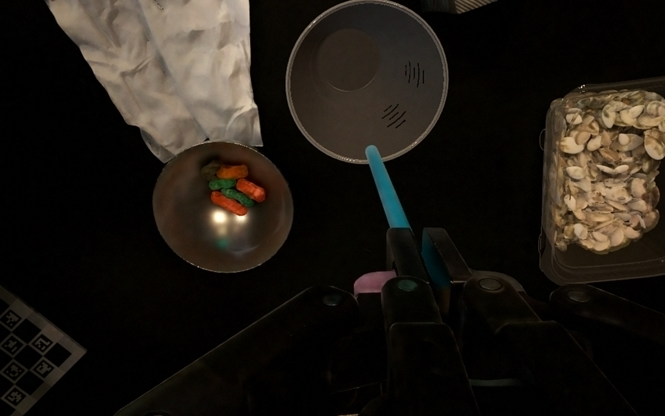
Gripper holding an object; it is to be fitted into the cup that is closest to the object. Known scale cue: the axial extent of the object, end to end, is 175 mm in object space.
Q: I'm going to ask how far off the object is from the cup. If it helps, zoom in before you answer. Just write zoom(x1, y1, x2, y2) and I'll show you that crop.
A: zoom(160, 0, 540, 380)
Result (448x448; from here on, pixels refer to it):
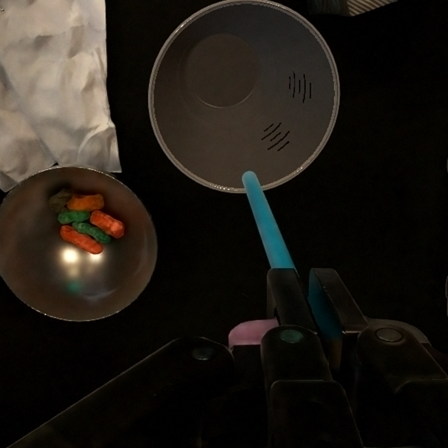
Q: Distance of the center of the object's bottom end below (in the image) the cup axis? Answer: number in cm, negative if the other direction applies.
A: 3.3
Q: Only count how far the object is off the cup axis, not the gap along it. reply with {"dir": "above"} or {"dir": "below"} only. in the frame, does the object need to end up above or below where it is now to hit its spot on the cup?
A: {"dir": "above"}
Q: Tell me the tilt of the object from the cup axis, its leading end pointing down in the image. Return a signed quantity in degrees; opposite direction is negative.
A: -1
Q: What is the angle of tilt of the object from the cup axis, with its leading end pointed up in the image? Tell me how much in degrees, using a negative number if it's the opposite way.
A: 1
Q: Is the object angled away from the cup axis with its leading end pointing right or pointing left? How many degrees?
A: 0 degrees
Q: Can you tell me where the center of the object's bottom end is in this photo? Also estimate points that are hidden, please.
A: [249, 177]
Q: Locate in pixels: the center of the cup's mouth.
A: [244, 100]
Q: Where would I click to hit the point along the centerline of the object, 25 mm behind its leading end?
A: [254, 192]
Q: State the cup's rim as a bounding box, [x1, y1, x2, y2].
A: [153, 3, 335, 189]
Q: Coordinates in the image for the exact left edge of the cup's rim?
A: [152, 101]
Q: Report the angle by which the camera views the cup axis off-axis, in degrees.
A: 9
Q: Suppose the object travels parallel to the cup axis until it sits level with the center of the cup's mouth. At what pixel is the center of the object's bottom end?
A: [243, 164]
